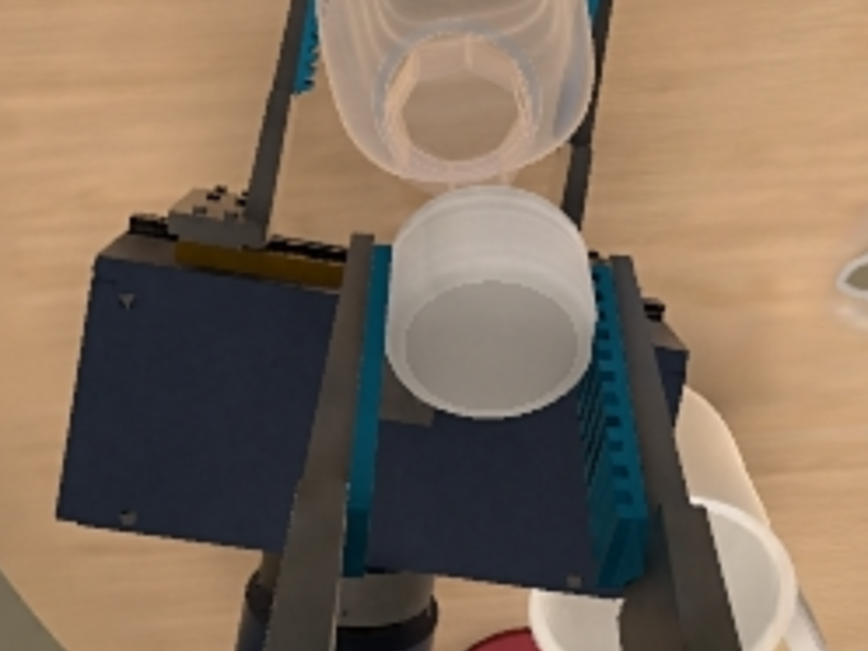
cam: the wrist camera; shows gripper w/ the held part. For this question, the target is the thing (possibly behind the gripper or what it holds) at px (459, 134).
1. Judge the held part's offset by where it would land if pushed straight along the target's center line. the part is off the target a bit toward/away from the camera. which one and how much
away, 14.8 mm
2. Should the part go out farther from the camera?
No
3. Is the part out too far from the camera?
Yes
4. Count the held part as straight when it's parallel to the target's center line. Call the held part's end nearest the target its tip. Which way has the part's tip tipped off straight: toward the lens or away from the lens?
Toward the lens, by 11°.
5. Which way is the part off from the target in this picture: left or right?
right
